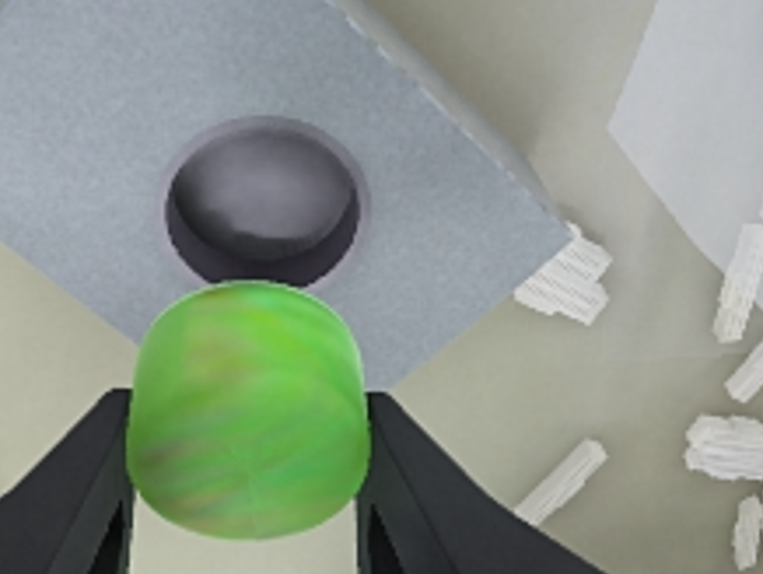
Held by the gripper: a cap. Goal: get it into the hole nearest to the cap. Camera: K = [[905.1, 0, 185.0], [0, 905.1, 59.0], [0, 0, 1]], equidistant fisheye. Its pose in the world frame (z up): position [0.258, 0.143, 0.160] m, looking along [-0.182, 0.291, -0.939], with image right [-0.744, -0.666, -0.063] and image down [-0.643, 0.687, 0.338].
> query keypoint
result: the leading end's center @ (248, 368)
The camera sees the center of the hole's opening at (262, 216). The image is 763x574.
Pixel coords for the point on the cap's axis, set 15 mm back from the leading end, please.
(247, 447)
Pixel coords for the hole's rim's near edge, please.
(261, 127)
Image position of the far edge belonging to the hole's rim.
(263, 296)
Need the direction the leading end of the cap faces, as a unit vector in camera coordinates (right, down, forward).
[0.06, -0.36, 0.93]
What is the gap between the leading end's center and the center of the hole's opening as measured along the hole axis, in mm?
31.5 mm
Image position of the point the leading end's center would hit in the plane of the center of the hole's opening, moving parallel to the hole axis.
(248, 247)
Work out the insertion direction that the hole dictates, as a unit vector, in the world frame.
[0.00, 0.00, -1.00]
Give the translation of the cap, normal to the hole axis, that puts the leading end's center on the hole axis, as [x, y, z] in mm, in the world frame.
[2.5, -5.8, 0.0]
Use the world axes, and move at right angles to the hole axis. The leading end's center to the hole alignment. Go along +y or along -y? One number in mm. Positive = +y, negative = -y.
-5.8
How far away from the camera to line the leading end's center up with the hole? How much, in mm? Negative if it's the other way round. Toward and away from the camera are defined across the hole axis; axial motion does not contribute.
-5.9
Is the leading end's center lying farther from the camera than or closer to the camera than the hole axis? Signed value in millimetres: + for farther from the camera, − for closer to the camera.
5.9
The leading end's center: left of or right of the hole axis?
Left
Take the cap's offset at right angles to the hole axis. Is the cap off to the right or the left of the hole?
It's off to the left.
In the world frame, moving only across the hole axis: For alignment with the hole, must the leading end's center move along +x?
Yes
